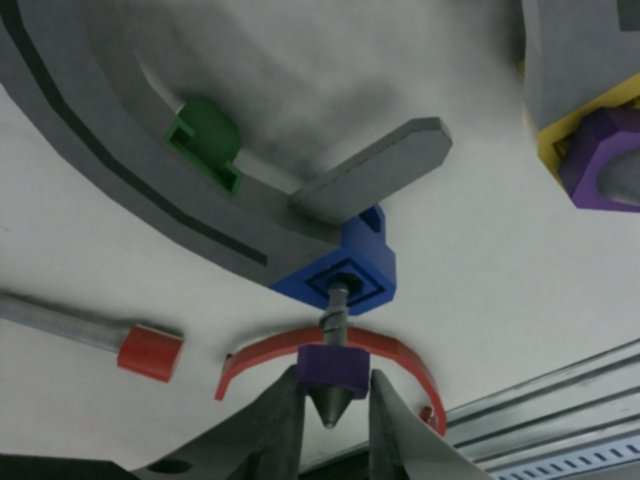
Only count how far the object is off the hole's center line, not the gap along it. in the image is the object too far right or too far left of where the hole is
too far left

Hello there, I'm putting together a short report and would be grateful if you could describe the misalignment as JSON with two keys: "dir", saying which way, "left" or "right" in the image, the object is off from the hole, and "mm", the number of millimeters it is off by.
{"dir": "left", "mm": 1.9}

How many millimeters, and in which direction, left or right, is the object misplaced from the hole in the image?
1.9 mm, left

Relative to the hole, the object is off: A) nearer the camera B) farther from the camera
A

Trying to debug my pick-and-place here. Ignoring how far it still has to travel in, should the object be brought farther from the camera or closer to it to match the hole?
Farther

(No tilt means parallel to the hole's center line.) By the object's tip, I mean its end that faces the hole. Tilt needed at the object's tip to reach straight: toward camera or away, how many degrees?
Away, 17°
